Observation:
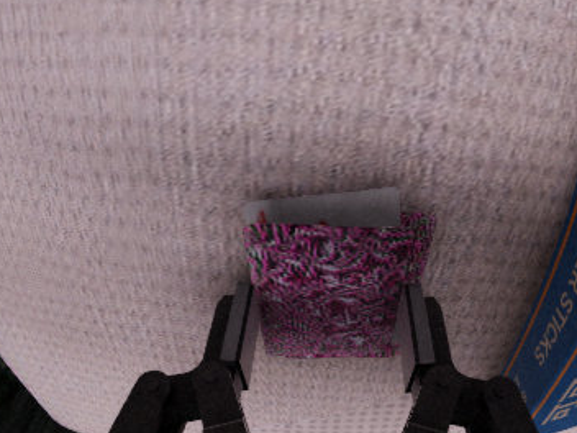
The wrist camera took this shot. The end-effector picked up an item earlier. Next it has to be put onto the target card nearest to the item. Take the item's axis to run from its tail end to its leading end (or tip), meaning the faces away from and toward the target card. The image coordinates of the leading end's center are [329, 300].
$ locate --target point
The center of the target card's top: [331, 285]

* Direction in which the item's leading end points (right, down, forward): [0.02, -0.56, 0.83]
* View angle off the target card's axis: 43 deg
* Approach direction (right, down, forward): [0.04, -0.40, 0.91]
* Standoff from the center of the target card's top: 8.8 mm
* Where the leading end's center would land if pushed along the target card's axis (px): [329, 285]
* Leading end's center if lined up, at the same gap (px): [331, 300]
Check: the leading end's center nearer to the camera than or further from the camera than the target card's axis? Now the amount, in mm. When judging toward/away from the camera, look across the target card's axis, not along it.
0.2 mm nearer
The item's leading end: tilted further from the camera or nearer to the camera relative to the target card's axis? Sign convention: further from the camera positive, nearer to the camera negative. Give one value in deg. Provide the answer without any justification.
-10
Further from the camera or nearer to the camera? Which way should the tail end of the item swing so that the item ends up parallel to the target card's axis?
Nearer
